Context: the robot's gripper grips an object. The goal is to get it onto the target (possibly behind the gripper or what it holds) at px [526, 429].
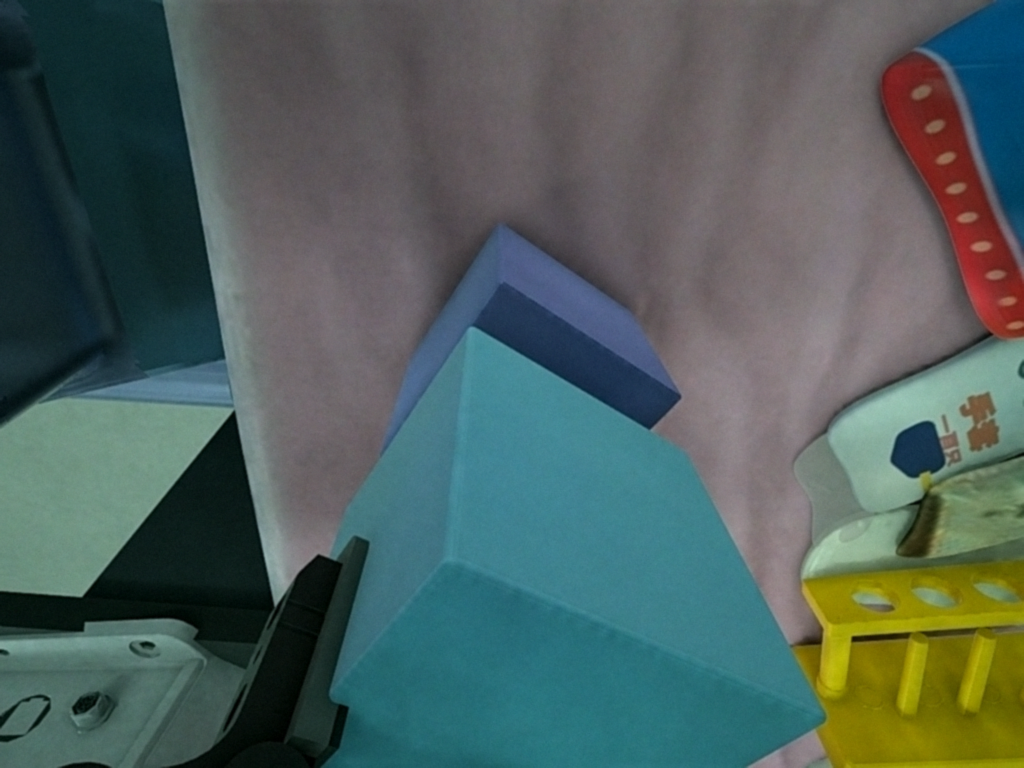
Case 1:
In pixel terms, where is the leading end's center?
(512, 480)
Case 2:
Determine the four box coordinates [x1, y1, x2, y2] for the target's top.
[376, 278, 685, 538]
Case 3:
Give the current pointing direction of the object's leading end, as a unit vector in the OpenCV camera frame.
[-0.03, -0.50, 0.86]
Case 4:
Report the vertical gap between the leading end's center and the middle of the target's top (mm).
18 mm
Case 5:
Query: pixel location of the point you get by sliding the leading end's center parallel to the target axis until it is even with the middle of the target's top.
(510, 442)
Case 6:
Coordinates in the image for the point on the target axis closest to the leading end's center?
(530, 466)
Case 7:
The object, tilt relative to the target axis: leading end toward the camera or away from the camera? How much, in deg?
0°
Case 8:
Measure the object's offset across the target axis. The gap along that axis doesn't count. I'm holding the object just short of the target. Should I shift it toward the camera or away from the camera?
I should shift it toward the camera.
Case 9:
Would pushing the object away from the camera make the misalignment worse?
Yes
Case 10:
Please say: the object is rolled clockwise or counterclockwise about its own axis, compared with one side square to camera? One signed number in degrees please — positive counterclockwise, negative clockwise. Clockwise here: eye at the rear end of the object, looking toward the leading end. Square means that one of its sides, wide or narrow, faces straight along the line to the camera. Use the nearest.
-36
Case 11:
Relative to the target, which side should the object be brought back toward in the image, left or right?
Right
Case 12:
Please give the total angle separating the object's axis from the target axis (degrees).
0°
